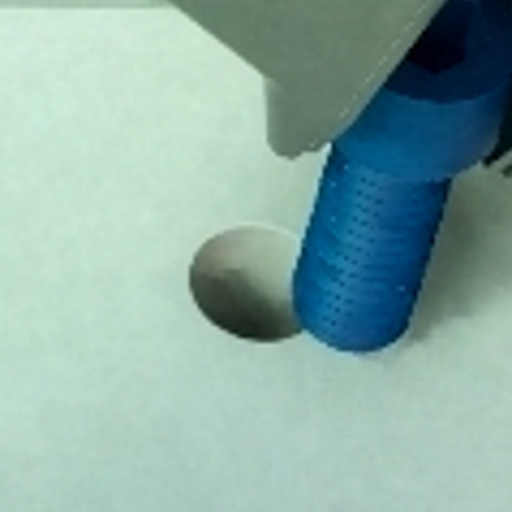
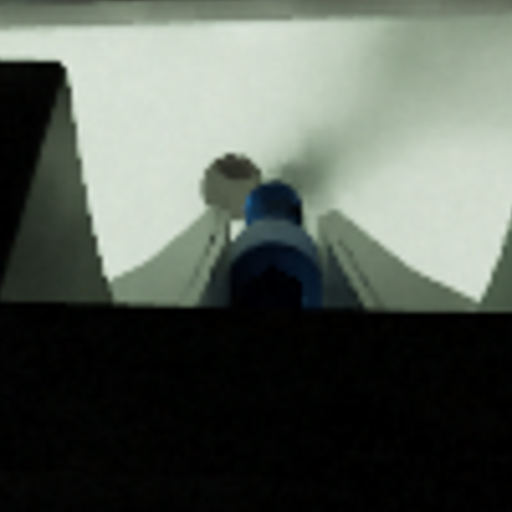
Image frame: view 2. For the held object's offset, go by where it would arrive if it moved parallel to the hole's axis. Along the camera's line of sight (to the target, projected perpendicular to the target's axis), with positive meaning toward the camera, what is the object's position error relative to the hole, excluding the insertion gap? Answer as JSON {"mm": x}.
{"mm": -1.6}

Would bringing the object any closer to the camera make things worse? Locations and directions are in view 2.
No

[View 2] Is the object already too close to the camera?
No

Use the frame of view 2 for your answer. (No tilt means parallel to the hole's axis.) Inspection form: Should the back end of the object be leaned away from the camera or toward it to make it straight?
The back end should be leaned 4° away from the camera.

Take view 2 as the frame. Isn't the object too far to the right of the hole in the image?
Yes

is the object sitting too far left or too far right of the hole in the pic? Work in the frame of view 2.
too far right

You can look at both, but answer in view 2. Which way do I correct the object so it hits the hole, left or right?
left
